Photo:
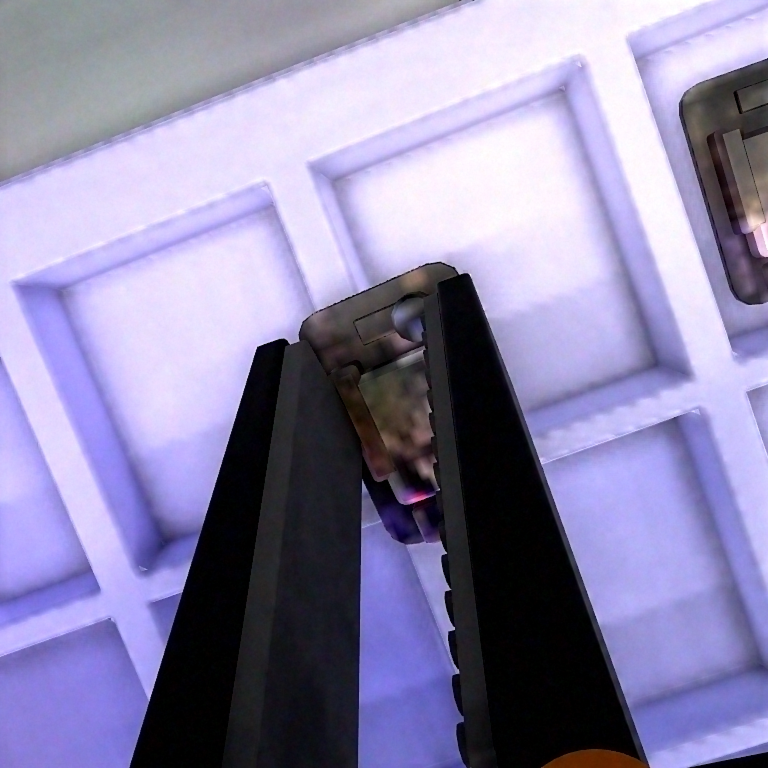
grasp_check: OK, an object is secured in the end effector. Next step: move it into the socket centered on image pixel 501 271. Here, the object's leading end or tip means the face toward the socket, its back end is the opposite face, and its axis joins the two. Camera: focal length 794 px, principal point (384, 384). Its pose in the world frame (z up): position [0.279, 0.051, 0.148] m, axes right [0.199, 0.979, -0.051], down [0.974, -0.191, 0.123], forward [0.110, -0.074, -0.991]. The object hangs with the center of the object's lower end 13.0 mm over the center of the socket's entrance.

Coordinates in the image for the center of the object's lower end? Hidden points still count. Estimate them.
(423, 407)

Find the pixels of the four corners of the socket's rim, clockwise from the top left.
(306, 163), (583, 51), (694, 378), (425, 475)

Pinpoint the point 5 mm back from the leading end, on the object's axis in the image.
(420, 417)

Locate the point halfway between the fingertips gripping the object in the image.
(387, 381)

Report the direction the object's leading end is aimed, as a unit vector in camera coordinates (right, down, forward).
[0.12, -0.24, 0.96]

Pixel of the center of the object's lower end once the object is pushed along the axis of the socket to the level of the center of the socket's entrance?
(423, 396)

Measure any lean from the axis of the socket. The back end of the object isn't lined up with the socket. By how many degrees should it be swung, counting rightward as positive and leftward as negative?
+4°

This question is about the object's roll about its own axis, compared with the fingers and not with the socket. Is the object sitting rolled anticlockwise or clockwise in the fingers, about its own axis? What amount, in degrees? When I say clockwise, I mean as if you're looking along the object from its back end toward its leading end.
4 deg anticlockwise

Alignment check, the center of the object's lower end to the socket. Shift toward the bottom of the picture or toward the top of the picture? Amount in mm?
20.7 mm up

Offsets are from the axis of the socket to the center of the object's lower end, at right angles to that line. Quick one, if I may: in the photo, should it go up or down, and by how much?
Up, 20.7 mm

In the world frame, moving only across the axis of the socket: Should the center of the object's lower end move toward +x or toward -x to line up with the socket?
-x

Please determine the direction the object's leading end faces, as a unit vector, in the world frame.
[-0.10, 0.09, -0.99]

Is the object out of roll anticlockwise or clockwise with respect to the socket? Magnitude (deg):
3 deg anticlockwise

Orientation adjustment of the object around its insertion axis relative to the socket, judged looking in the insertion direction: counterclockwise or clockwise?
clockwise

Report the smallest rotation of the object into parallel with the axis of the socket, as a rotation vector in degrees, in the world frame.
[-5, -6, 0]

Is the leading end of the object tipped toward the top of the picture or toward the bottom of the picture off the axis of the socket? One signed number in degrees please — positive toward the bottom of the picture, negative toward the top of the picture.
-7

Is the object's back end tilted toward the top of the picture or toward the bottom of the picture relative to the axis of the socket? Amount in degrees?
7 deg down
